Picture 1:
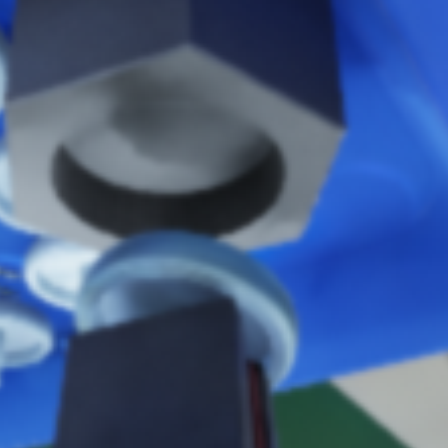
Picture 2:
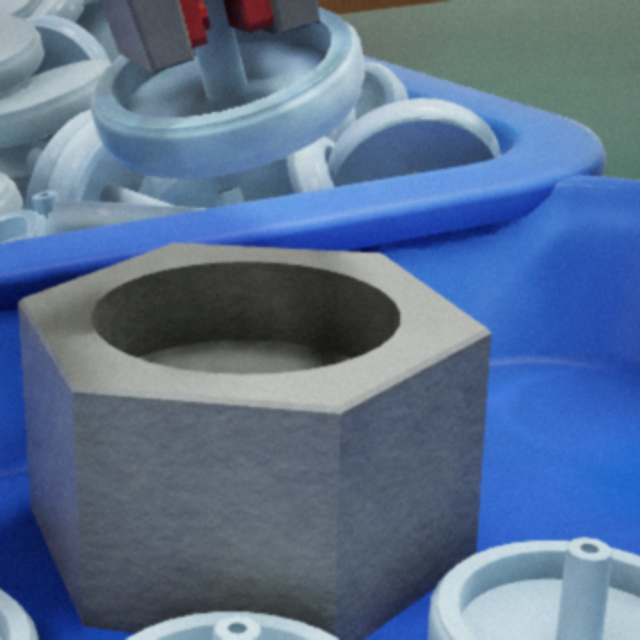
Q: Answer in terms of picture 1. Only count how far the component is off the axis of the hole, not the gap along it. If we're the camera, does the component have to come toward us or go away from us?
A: away from us
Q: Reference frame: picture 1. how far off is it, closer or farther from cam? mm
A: closer, 2 mm
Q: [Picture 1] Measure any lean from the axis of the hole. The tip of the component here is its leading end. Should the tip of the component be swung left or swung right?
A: It should be swung left.
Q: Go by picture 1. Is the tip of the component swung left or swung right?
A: It's swung right.
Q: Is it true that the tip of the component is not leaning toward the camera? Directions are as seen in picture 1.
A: Yes
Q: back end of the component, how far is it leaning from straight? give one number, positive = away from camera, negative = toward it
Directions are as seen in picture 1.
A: -12°
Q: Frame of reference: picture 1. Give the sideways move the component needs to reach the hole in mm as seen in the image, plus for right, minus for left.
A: -3 mm
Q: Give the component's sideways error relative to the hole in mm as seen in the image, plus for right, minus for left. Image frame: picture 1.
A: +3 mm
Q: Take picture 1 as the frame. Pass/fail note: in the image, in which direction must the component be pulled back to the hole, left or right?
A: Left
